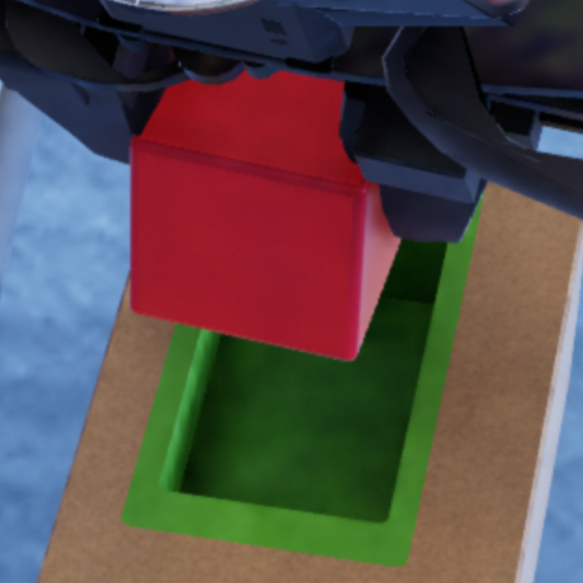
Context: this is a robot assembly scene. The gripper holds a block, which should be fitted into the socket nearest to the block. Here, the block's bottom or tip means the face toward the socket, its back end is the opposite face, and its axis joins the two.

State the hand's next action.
Twist the block 6° anticlockwise, as seen from its back end. Shift the block 2.1 mm to the right. Then guide it straight in.
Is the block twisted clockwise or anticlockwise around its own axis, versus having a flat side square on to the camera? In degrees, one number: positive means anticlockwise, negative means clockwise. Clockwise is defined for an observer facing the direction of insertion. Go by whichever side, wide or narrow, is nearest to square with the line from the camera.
-14
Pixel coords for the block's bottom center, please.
x=304, y=183
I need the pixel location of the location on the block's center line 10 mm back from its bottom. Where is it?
x=307, y=127
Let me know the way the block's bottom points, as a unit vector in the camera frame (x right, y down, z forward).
[-0.04, 0.71, 0.71]
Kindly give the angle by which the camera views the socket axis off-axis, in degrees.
46
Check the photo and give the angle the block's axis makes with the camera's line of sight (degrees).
47
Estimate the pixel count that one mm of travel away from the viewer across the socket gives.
5.2
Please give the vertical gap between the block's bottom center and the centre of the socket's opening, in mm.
29.7
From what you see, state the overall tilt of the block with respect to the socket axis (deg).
1
